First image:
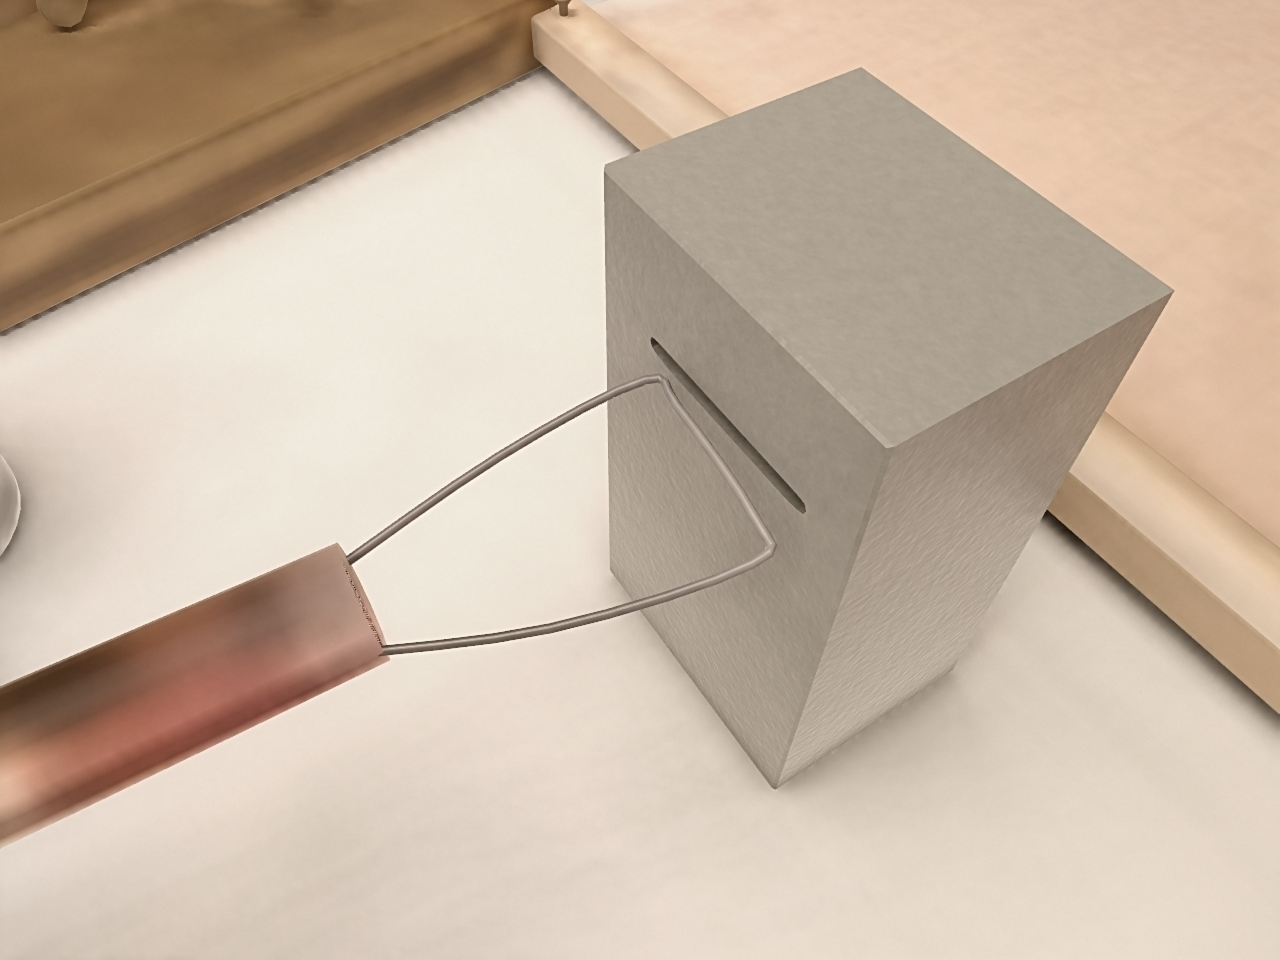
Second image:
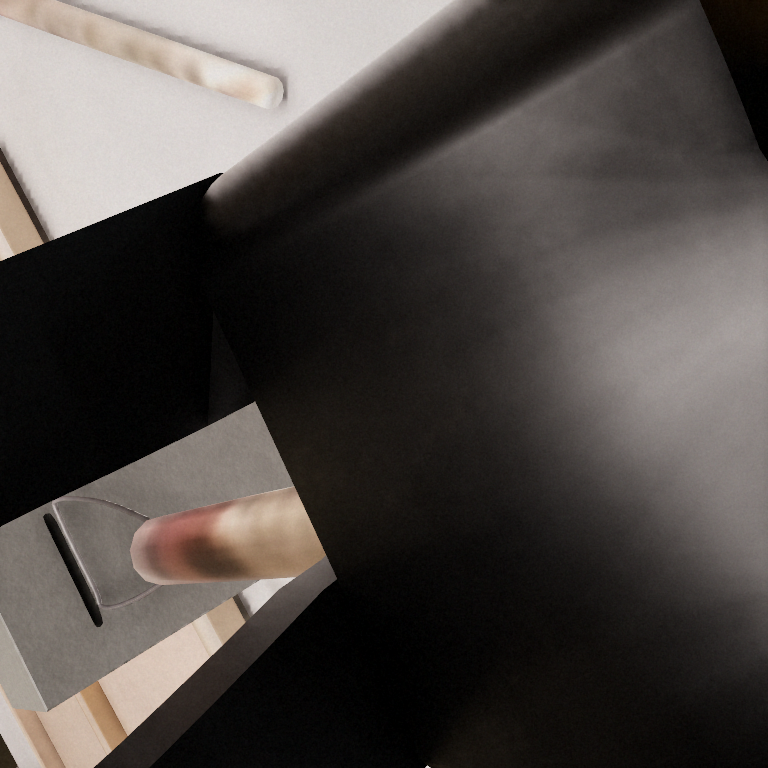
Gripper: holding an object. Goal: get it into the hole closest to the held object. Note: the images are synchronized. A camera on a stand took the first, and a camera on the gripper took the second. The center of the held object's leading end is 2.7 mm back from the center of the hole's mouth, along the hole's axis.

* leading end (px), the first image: (720, 452)
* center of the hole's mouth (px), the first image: (722, 421)
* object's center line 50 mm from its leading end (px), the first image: (385, 606)
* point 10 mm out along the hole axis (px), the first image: (664, 451)
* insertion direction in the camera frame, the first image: [0.84, -0.43, 0.34]
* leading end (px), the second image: (76, 555)
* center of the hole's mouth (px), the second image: (74, 569)
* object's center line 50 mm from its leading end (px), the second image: (154, 543)
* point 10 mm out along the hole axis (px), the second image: (83, 565)
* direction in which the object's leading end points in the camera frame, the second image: [-0.66, 0.21, 0.72]
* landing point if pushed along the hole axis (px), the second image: (74, 556)
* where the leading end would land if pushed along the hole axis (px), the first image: (736, 444)
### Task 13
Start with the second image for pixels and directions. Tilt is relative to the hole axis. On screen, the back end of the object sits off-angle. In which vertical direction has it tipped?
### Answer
Down
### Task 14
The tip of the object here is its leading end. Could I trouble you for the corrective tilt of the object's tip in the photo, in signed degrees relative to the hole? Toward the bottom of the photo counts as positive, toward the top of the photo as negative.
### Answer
+5.9°
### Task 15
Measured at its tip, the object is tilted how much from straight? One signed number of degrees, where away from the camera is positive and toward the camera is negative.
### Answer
-5.6°
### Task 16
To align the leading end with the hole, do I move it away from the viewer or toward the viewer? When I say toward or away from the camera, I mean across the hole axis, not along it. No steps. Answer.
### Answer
toward
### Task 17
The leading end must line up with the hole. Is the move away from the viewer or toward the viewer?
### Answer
toward
